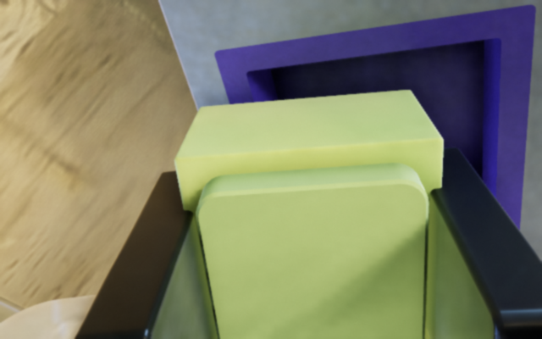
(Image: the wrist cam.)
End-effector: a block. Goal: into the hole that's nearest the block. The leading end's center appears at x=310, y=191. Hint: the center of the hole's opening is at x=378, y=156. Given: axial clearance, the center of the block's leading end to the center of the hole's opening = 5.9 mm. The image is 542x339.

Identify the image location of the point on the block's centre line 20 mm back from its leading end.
x=314, y=265
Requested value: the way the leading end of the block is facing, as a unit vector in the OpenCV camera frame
[0.04, -0.43, 0.90]
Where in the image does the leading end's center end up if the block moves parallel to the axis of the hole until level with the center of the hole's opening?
x=313, y=169
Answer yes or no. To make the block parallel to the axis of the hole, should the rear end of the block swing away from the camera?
Yes
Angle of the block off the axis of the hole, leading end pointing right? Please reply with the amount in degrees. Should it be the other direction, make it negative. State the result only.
-7
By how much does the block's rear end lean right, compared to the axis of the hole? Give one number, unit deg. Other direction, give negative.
7
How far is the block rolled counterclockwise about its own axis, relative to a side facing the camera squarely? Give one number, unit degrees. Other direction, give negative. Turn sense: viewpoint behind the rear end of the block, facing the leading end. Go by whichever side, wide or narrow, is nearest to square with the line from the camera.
1
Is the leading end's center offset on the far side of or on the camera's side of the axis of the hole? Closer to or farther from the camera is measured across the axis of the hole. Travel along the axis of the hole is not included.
Far side
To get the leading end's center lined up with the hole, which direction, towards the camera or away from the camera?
Towards
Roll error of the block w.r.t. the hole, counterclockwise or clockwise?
Clockwise
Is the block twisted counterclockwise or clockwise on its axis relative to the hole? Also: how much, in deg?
Clockwise, 6°
